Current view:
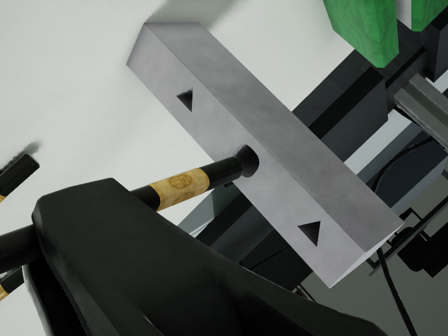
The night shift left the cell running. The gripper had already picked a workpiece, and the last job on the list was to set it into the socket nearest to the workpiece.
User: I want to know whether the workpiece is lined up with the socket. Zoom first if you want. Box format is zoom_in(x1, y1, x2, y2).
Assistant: zoom_in(190, 70, 330, 210)
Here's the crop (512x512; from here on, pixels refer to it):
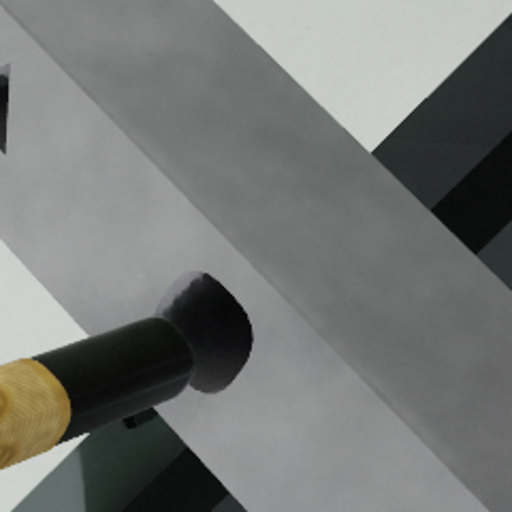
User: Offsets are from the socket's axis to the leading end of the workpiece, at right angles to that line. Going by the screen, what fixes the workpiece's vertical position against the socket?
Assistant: Bring it higher
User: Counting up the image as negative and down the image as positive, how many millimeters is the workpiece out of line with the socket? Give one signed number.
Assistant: +0.9 mm
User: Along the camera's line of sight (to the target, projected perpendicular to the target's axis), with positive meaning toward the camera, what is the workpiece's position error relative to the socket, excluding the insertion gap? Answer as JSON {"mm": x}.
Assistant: {"mm": 2.6}
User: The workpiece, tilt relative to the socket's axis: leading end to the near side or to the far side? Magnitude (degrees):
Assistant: 1° to the far side
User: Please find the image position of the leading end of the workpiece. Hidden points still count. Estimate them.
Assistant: (166, 355)
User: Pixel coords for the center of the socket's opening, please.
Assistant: (201, 332)
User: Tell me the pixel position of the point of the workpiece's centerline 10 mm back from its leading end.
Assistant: (92, 383)
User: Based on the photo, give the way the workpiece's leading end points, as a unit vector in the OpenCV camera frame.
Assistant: [0.62, -0.22, 0.75]
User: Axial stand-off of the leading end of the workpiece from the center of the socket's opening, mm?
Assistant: 8.7 mm
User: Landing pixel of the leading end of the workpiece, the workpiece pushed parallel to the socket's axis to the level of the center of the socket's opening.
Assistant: (226, 334)
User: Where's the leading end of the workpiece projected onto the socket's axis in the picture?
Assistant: (141, 353)
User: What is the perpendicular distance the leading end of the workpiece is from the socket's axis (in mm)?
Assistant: 2.8
